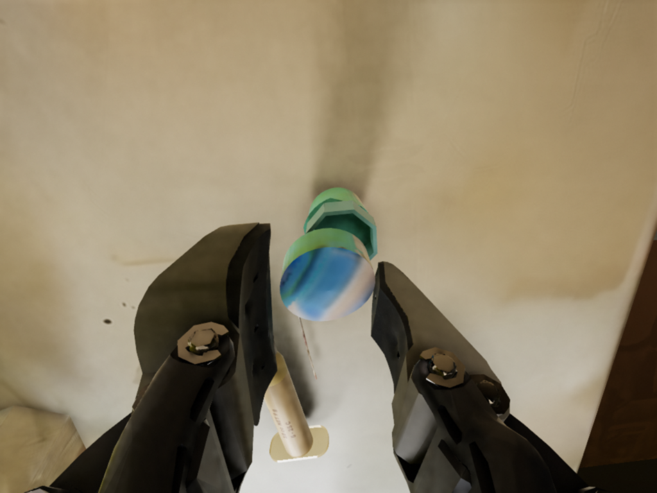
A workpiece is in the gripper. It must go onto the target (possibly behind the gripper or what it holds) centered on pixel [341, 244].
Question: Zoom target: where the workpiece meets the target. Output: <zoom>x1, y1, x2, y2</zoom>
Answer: <zoom>230, 160, 410, 340</zoom>
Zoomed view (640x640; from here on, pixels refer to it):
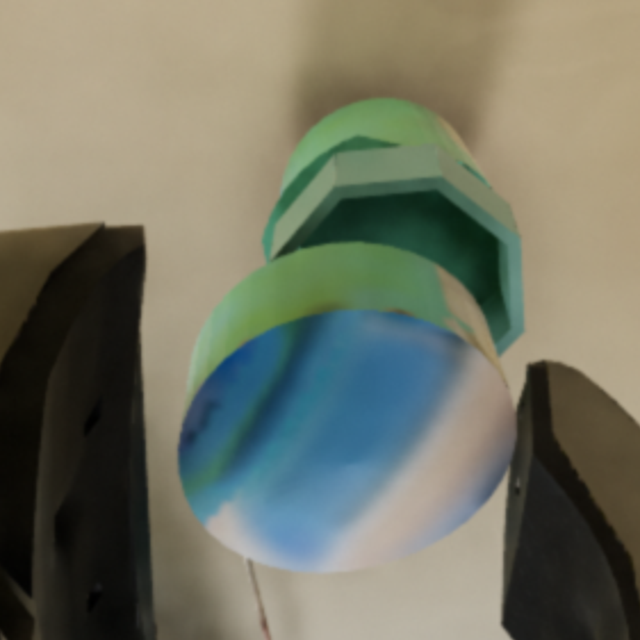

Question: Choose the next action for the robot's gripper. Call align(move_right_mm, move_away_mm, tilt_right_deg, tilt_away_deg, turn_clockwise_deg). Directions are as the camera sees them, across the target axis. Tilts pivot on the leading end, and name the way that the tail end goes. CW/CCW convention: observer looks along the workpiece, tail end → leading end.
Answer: align(6.4, -5.7, 0, -4, 0)

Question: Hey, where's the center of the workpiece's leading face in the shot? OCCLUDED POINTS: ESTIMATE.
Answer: (339, 376)

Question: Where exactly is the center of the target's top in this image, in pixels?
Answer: (398, 299)

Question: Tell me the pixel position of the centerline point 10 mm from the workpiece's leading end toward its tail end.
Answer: (339, 436)

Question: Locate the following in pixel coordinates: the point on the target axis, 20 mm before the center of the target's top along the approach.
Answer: (406, 398)

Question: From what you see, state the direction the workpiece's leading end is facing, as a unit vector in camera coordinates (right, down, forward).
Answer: [-0.01, -0.52, 0.86]

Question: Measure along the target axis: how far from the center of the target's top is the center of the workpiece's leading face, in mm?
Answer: 6 mm

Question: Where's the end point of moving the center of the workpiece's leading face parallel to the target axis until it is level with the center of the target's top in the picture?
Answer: (339, 347)
